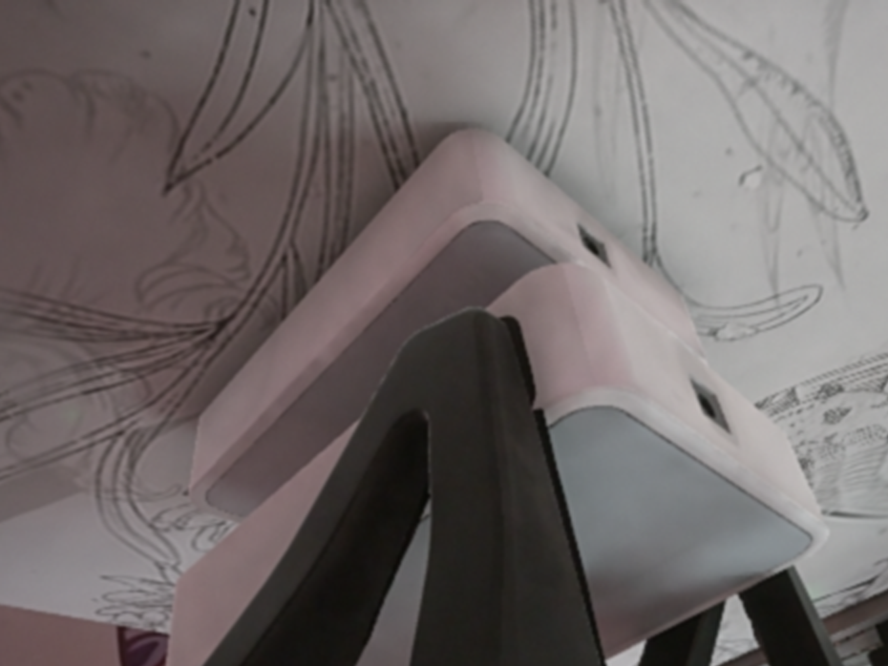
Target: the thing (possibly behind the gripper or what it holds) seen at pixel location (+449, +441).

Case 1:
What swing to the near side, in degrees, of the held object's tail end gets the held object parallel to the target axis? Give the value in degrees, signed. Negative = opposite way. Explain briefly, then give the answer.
If it were straight, the held object would be seen about 57° from end-on
It's seen about 57° from end-on
Its tail end leans 57 - 57 = 0°
=> 0
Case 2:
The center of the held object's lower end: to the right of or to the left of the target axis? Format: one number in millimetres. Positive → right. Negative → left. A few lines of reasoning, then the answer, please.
Leading end at (483, 511), target at (449, 441)
Gap along the axis ≈ 25.5 mm
Pushed straight on, it lands at (470, 406)
Its miss has a component of 24.9 px right
Scale that way ≈ 4.92 px/mm
Offset = 24.9 / 4.92 = 5.1 mm
=> 5.1
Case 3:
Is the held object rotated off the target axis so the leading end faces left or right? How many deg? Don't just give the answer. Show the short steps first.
Leading end at (483, 511)
10 mm back along its center line: (490, 558)
If it were straight, that would be at (489, 559)
The difference has a component of 1.1 px right
At about 5.76 px/mm, that's 1.1 / 5.76 = 0.2 mm
Its tail end leans asin(0.2 / 10) = 1° that way, so its leading end points left
=> 1° left
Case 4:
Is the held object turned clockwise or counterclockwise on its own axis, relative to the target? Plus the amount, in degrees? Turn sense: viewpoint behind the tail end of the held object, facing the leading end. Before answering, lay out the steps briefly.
Across its leading end, its midline runs from (324, 622) to (704, 358)
Matched to the target, that would run from (331, 623) to (698, 353)
So it's rolled about 2° clockwise
=> 2° clockwise
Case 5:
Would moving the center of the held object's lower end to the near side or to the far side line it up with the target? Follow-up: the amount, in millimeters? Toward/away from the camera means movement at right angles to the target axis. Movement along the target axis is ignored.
10.1 mm to the far side
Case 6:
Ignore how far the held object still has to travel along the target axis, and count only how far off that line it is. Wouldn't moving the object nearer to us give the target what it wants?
No
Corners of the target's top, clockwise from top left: (483, 180), (726, 375), (430, 580), (171, 506)
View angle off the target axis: 51°
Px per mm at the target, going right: 4.8
